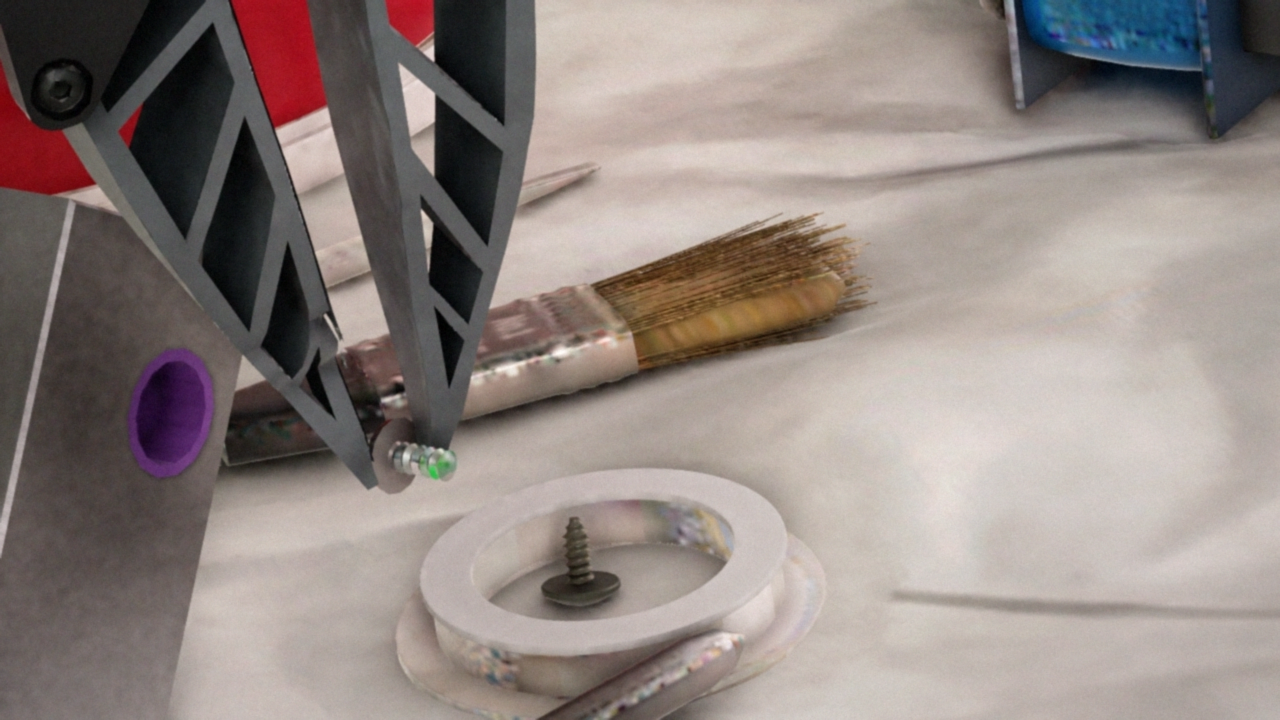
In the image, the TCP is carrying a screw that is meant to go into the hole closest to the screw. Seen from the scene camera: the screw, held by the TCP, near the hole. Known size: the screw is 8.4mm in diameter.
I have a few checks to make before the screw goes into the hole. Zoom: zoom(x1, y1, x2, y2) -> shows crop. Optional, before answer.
zoom(70, 250, 520, 700)
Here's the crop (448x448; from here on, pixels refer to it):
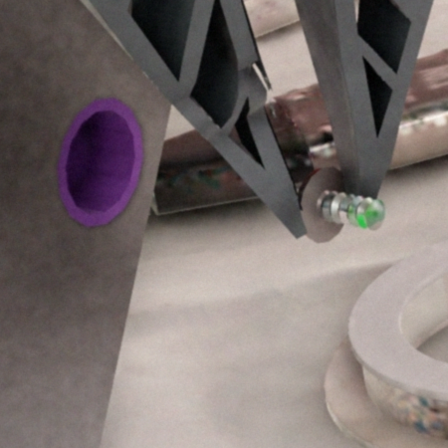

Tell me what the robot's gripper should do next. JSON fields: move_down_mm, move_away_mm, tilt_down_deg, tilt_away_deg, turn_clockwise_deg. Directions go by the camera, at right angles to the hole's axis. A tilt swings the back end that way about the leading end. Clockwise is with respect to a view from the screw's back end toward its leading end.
{"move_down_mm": 0.1, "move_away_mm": -5.4, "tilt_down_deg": 0, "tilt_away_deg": 3, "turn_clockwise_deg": 0}

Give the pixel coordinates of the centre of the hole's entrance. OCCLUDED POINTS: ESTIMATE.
(100, 162)

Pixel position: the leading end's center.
(309, 201)

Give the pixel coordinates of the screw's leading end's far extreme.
(332, 206)

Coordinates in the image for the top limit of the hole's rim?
(111, 109)

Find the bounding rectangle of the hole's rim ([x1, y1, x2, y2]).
[65, 110, 134, 214]

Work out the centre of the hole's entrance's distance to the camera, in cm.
48.5 cm

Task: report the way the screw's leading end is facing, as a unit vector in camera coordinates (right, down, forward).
[-0.79, -0.14, 0.59]

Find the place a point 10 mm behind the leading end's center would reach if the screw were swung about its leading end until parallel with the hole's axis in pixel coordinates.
(384, 216)

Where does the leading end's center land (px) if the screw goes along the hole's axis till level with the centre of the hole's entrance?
(131, 166)
